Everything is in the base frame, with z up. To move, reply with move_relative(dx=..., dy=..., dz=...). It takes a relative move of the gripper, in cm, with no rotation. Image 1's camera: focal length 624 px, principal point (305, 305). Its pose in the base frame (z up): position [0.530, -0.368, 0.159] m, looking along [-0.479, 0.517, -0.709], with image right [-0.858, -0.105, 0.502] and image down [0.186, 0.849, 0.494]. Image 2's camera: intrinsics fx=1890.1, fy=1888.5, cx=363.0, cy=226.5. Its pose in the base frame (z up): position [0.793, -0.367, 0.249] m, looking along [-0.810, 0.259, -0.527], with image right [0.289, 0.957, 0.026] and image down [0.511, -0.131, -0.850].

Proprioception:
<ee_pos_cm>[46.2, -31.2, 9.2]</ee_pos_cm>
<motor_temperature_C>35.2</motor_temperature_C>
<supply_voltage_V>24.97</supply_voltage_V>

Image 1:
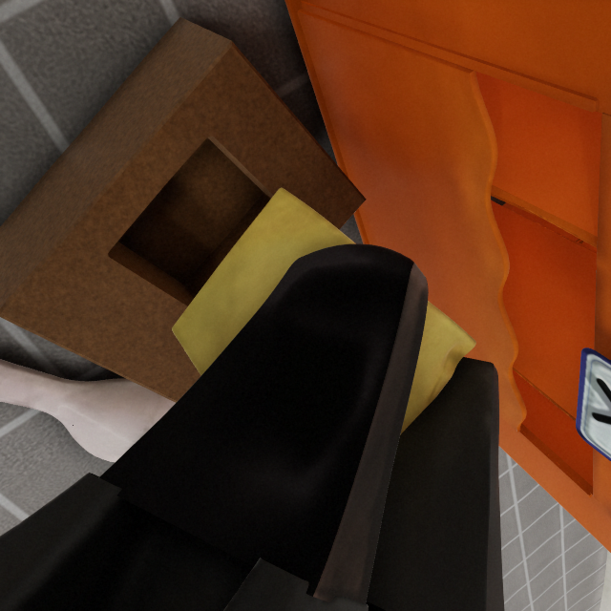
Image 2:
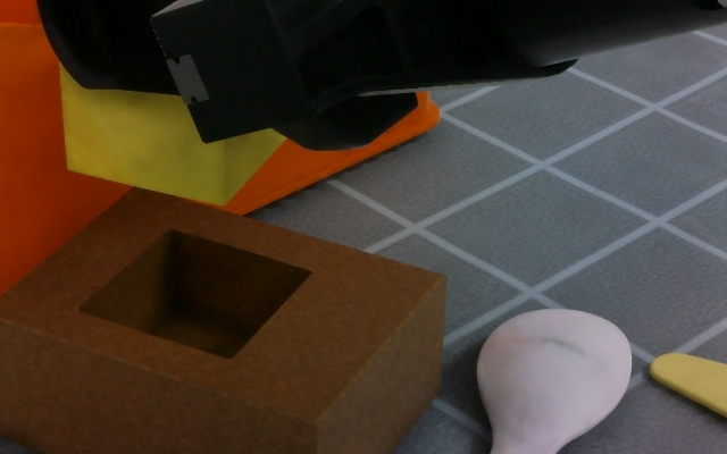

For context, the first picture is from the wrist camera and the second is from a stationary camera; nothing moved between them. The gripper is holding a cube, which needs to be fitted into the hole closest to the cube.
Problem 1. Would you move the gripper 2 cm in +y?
move_relative(dx=0.0, dy=2.0, dz=0.0)
